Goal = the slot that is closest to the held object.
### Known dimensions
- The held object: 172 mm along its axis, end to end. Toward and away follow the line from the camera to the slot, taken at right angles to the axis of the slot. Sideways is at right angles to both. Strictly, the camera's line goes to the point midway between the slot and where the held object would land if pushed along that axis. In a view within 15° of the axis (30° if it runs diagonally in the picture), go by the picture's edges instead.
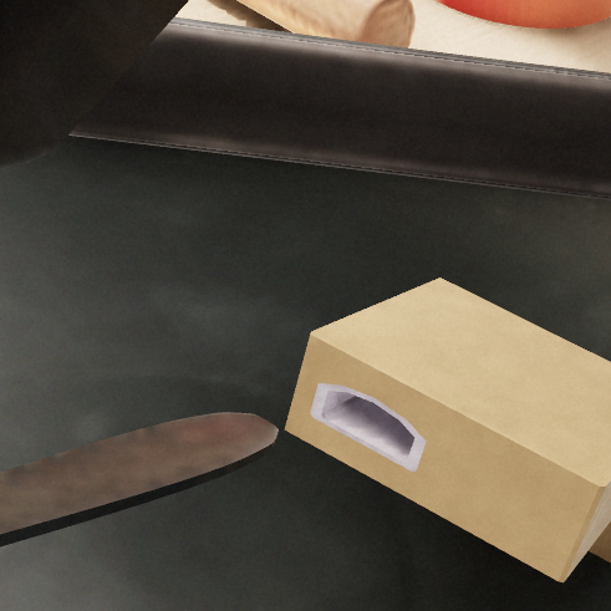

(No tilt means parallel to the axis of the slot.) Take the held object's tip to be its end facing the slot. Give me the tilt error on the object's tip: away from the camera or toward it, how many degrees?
Away from the camera, 8°

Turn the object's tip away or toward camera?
toward

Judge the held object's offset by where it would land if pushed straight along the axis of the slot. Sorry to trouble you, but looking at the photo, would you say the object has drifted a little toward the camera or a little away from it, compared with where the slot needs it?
away

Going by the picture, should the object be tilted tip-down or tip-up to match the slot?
tip-up

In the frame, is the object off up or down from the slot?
up
